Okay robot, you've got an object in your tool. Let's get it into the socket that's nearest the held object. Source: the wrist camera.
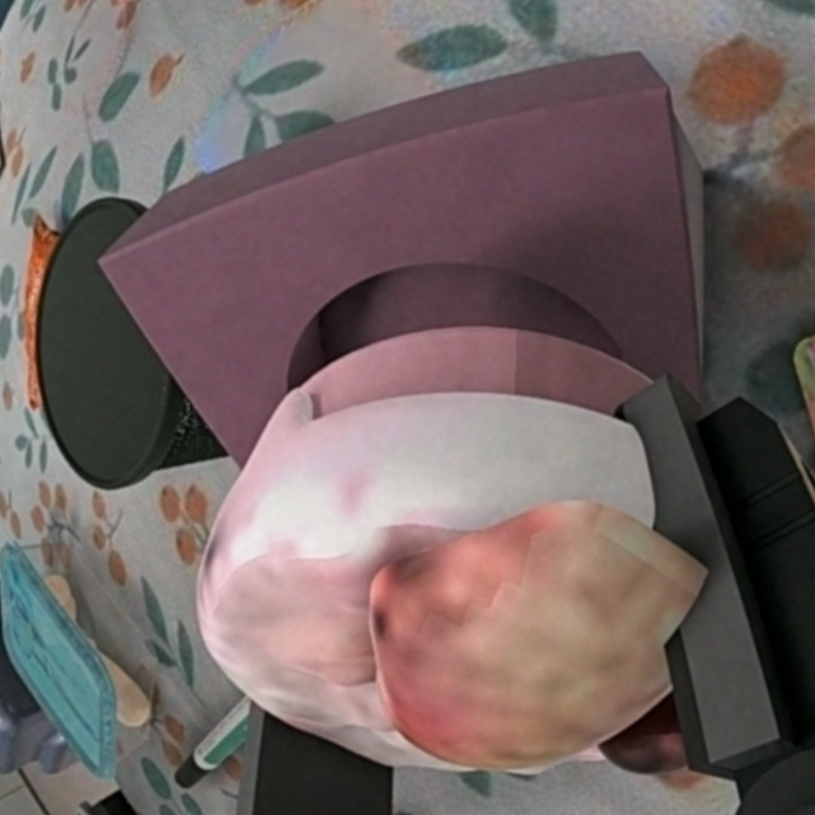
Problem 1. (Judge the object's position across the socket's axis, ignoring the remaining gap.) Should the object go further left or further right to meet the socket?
left
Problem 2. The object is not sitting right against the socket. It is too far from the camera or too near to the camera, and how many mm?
Too near to the camera, by 17.1 mm.
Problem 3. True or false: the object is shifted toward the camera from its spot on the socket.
True
